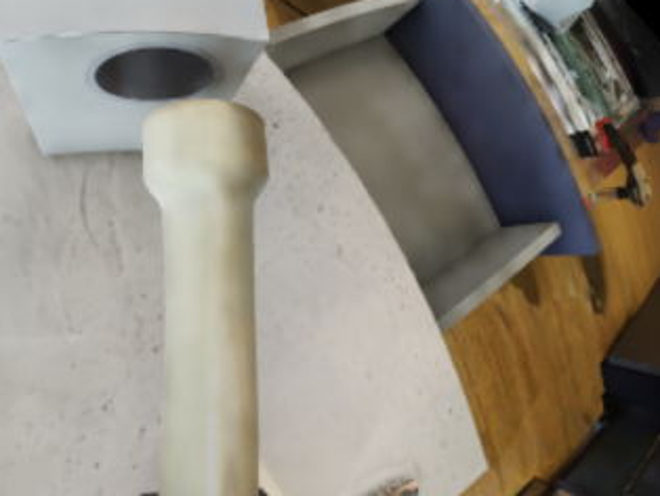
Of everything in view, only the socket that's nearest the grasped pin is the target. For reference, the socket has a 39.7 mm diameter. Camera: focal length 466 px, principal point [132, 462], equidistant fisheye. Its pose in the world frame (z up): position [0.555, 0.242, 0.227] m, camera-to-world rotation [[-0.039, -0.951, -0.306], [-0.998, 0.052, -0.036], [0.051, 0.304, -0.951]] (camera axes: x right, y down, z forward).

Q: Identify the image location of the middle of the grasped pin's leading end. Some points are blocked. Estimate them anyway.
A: [203, 121]
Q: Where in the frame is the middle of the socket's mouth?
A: [154, 76]
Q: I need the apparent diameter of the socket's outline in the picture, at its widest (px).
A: 120
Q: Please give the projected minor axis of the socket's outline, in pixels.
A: 53
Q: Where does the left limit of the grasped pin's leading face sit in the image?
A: [143, 122]
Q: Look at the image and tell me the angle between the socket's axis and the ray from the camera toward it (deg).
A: 60
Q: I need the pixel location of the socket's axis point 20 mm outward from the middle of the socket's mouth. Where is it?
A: [157, 126]
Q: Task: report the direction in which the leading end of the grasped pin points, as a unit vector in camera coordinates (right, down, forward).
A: [-0.03, -0.95, -0.30]
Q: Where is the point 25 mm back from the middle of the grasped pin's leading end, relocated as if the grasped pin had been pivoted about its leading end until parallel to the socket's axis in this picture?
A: [208, 191]
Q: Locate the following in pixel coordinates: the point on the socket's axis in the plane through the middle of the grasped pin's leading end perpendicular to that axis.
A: [157, 125]
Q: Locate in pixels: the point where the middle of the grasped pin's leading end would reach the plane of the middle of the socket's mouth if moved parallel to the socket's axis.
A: [199, 71]
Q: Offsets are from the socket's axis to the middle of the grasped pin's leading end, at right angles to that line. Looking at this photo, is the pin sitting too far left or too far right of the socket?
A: It's sitting too far right.
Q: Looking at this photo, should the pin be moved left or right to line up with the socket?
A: It should be moved left.
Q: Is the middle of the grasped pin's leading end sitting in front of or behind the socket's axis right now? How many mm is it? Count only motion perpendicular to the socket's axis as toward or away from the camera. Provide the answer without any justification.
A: 2.7 mm in front
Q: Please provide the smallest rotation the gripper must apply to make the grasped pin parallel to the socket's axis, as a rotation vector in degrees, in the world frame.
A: [0, 0, 1]
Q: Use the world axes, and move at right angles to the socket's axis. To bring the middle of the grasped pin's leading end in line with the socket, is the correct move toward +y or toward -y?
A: +y
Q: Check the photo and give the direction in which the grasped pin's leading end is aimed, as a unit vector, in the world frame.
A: [1.00, -0.01, 0.00]
